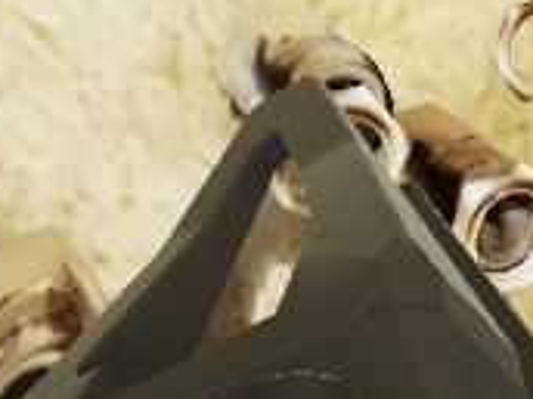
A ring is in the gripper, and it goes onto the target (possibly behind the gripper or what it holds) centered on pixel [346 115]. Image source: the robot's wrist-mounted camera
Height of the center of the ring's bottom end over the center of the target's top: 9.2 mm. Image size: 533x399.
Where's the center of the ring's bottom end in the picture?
(332, 151)

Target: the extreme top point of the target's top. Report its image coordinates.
(346, 62)

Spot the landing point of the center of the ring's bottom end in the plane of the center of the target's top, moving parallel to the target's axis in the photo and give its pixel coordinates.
(314, 135)

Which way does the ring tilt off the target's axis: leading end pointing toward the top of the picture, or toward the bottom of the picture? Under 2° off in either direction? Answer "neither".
up

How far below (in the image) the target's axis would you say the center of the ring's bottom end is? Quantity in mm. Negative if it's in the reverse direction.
3.3

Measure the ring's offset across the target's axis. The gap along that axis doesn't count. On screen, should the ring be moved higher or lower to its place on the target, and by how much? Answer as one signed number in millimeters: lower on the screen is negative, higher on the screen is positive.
+3.3 mm

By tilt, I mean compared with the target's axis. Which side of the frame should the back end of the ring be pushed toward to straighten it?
Right
